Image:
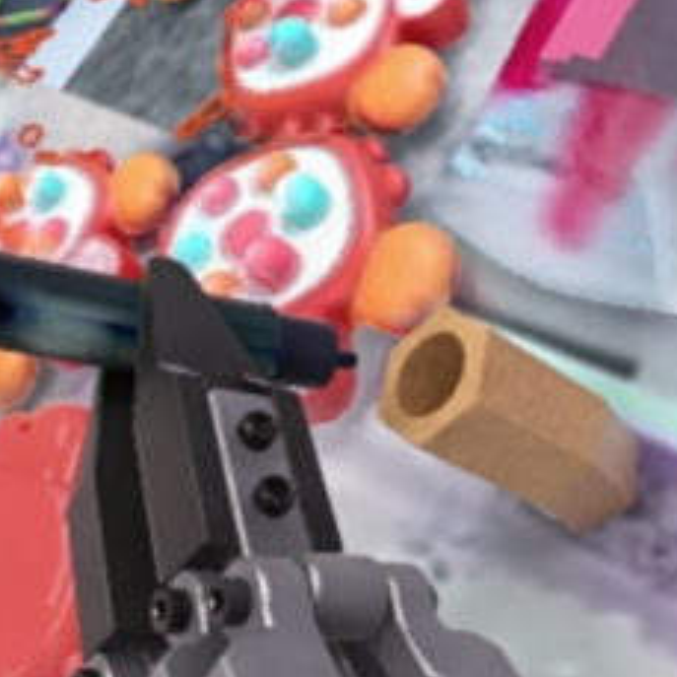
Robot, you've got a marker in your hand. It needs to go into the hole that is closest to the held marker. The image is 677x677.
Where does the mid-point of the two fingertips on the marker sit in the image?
(144, 283)
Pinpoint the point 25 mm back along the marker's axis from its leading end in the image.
(239, 343)
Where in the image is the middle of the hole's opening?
(430, 374)
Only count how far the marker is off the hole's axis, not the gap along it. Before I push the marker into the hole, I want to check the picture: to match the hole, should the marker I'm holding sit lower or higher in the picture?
higher
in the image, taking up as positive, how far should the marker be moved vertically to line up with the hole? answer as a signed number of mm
+4.5 mm
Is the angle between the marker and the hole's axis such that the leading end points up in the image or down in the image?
Up
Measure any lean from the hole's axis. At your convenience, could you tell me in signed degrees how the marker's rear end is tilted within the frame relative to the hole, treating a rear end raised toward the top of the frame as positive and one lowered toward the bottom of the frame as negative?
-16°
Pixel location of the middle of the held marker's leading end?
(356, 361)
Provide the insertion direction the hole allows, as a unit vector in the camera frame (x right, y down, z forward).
[0.78, 0.50, 0.38]
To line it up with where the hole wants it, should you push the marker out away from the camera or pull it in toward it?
Push out
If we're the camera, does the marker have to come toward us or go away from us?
away from us
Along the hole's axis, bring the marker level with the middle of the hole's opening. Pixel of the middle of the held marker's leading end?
(426, 398)
